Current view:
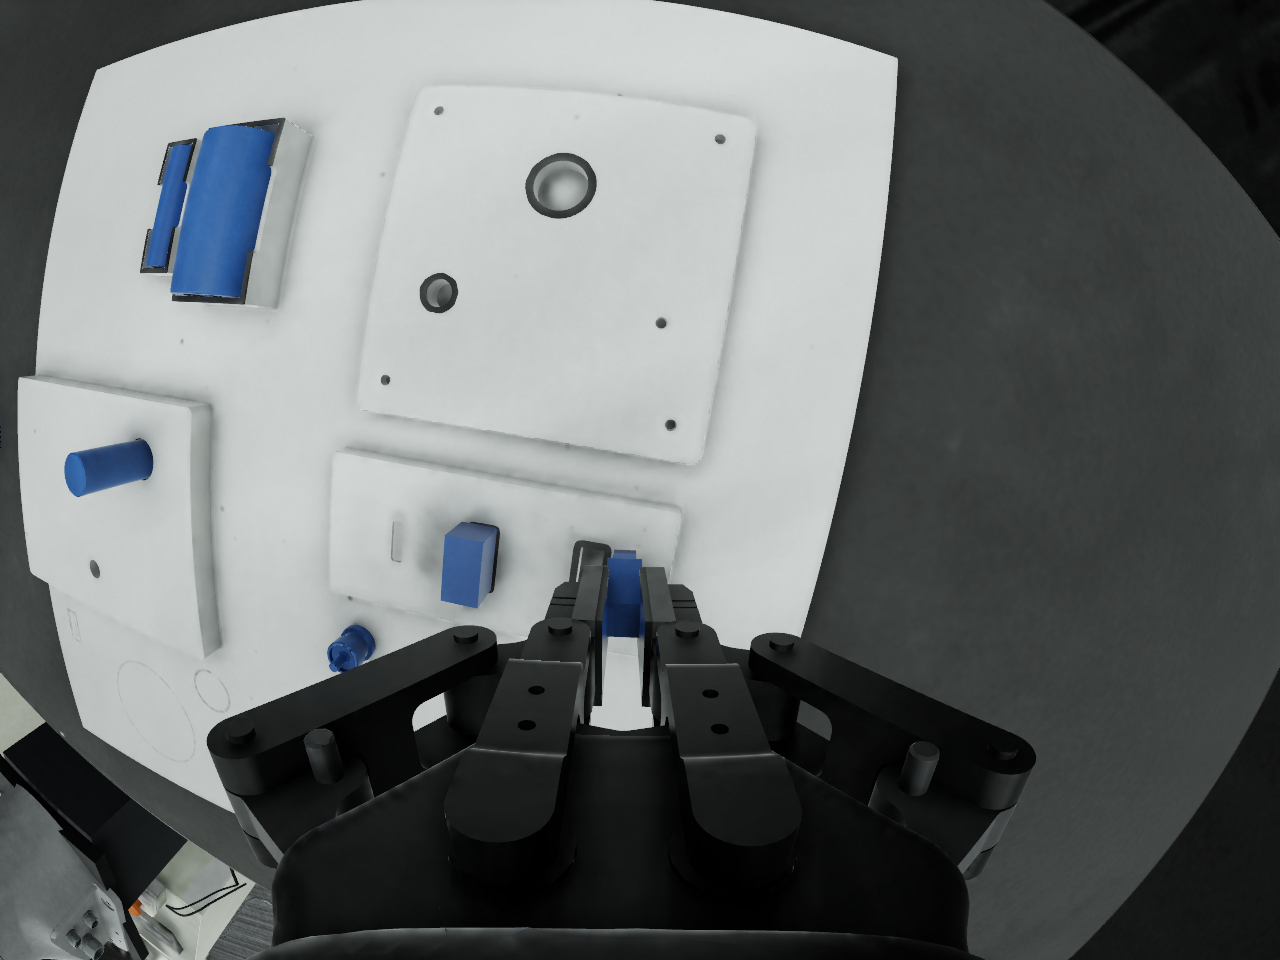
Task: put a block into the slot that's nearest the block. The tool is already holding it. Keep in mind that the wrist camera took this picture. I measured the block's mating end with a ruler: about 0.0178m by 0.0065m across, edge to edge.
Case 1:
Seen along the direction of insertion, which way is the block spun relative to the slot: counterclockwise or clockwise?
It's spun counterclockwise.
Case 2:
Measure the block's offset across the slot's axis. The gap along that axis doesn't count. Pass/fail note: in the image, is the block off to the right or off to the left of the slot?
Off to the right
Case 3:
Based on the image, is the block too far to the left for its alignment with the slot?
No
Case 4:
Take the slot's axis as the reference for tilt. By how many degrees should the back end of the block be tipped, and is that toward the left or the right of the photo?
2.5°, toward the left.
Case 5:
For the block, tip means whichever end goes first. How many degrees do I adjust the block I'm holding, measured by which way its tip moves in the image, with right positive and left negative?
2.5°
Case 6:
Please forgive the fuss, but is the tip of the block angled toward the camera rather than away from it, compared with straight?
Yes
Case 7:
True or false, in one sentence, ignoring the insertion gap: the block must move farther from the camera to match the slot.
True, it must move farther from the camera.
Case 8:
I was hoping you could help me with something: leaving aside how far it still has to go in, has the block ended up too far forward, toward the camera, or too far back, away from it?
forward
